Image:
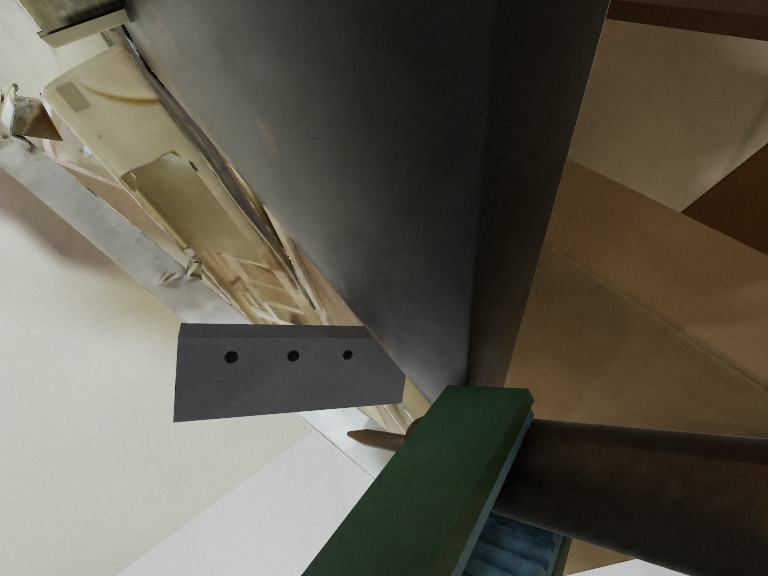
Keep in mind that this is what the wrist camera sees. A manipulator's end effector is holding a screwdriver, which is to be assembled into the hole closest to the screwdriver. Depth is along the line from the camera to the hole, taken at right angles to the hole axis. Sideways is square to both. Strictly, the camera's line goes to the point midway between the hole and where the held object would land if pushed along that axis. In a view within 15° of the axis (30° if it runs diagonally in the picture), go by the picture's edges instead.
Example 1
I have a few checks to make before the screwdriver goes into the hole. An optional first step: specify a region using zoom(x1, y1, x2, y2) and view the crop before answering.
zoom(220, 280, 460, 520)
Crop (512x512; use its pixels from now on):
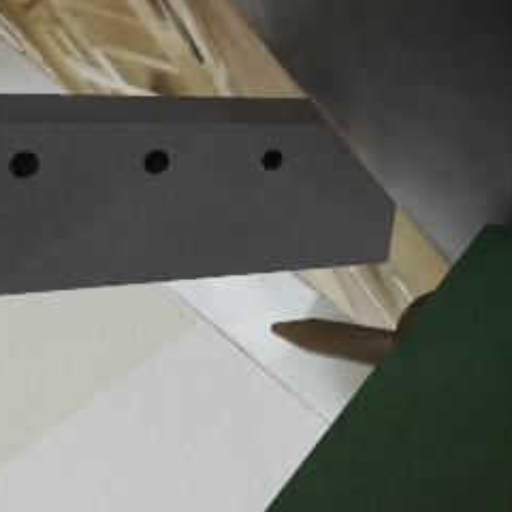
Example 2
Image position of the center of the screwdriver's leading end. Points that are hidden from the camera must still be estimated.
[275, 328]
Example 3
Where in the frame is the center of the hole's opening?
[156, 162]
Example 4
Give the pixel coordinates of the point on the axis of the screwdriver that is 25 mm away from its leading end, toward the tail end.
[367, 345]
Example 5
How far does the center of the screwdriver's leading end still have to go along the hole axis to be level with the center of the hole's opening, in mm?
93.5 mm
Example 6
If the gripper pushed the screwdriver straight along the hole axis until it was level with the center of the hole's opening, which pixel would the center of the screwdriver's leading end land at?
[163, 148]
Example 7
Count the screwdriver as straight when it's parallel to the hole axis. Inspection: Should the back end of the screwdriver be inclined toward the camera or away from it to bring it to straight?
The back end should be inclined 12° away from the camera.
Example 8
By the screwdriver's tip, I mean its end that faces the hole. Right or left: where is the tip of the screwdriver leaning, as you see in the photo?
left
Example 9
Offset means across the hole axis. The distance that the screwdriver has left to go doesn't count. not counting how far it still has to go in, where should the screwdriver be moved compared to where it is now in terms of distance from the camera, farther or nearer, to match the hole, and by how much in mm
farther, 2.4 mm
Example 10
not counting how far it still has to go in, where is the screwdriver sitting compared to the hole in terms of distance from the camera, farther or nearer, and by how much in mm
nearer, 2.4 mm
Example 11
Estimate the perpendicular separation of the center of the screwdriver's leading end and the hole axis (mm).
4.2 mm
